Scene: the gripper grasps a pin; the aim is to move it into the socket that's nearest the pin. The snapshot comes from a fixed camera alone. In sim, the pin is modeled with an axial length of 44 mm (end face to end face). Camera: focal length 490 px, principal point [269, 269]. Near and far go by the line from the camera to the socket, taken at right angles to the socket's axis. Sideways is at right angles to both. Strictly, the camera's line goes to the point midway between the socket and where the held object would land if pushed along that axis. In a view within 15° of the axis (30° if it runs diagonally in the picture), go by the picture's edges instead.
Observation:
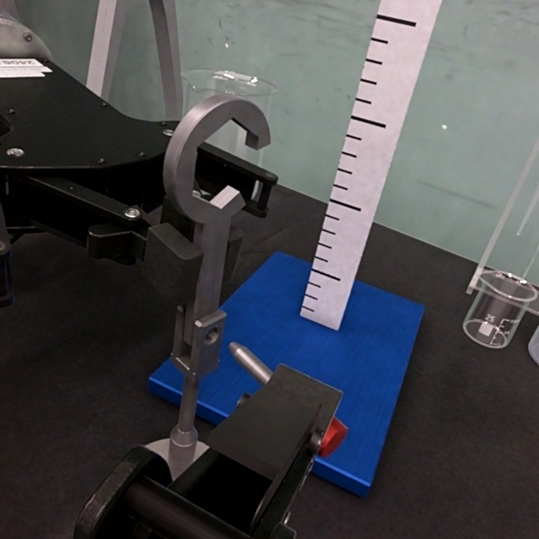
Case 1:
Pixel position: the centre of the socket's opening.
[212, 335]
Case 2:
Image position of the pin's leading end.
[231, 344]
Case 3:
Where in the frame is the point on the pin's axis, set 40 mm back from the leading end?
[324, 433]
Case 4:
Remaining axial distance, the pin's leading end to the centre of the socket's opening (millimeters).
11.2 mm
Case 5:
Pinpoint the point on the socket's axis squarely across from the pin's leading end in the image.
[235, 354]
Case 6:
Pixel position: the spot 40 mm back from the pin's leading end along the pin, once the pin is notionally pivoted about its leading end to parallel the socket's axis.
[331, 427]
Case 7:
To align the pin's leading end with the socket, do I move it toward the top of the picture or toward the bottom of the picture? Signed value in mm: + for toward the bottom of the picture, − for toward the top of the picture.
1.5
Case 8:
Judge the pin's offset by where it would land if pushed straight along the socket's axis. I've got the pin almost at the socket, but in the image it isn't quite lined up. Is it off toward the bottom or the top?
top
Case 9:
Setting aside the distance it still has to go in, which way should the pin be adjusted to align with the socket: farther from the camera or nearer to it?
Farther
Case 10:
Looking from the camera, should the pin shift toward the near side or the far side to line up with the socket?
Far side
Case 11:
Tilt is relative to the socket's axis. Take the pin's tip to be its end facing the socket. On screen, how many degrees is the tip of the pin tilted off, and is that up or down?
3°, up
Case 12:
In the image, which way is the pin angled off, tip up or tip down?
Tip up
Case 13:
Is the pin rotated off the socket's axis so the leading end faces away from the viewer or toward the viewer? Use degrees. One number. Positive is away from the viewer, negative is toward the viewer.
2
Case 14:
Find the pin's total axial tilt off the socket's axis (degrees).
4°
